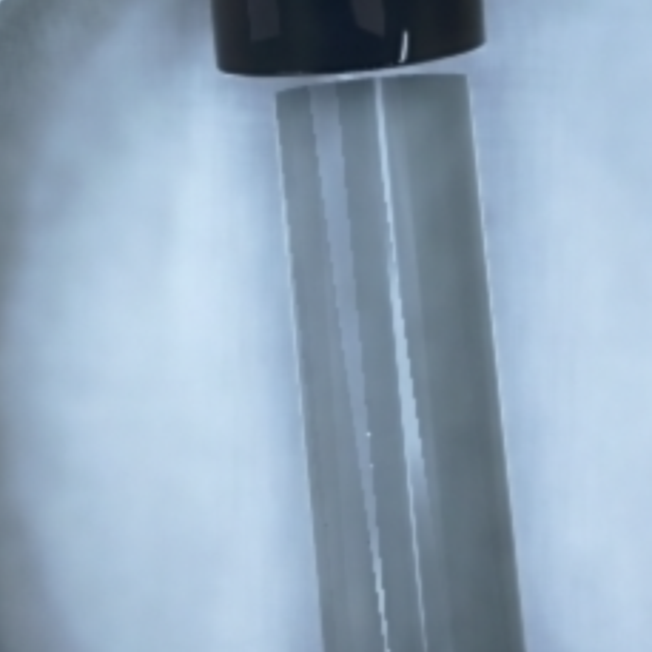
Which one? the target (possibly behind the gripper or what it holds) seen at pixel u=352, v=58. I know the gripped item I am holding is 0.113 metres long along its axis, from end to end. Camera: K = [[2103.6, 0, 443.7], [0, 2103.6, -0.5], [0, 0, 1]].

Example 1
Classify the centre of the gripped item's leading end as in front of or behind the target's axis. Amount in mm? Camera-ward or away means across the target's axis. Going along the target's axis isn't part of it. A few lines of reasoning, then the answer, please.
Leading end at (370, 86), target at (352, 58)
Gap along the axis ≈ 1.3 mm
Pushed straight in, it lands at (368, 57)
Its miss has a component of 0.2 px toward the viewer
Scale that way ≈ 2.18 px/mm
Offset = 0.2 / 2.18 = 0.1 mm
Answer: in front, 0.1 mm
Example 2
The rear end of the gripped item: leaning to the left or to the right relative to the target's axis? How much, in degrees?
0°
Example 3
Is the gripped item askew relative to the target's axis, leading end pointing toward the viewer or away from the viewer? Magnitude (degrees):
away, 11°
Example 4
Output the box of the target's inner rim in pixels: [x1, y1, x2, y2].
[239, 43, 465, 75]
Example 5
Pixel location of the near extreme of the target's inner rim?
(353, 70)
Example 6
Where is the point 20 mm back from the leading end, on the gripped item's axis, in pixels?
(413, 535)
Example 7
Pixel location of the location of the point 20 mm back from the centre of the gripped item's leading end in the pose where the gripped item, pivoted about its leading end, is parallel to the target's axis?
(413, 515)
